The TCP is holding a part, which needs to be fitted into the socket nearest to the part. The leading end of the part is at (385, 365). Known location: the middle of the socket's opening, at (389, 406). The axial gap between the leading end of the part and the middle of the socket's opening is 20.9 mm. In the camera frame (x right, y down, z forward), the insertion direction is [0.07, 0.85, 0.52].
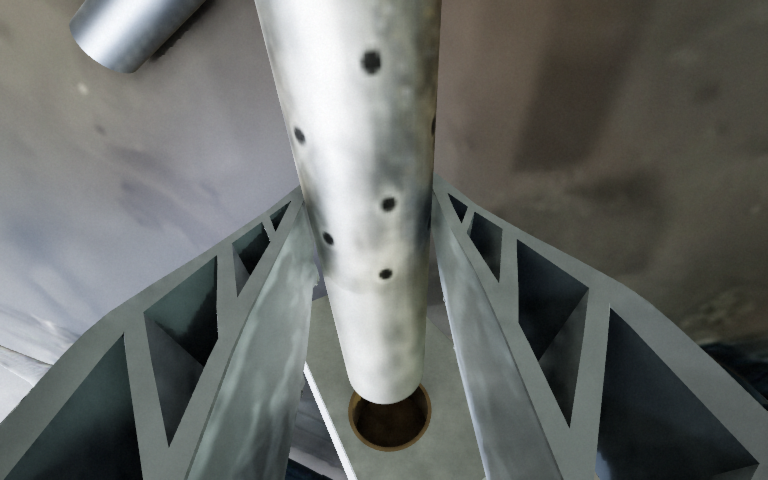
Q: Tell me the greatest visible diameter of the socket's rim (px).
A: 76 px

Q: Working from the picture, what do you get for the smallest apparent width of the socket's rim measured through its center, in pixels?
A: 73 px

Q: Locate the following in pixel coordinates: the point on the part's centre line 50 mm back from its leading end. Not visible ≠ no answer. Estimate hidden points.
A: (373, 237)

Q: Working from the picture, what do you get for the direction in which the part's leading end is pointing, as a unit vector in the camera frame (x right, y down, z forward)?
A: [0.05, 0.77, 0.64]

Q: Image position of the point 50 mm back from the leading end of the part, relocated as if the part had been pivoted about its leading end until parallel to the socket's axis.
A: (371, 219)

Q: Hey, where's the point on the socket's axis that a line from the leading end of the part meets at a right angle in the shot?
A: (385, 366)

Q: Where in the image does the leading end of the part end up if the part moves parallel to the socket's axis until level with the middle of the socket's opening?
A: (389, 406)

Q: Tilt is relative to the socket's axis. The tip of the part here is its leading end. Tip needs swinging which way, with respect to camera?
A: Toward the camera.
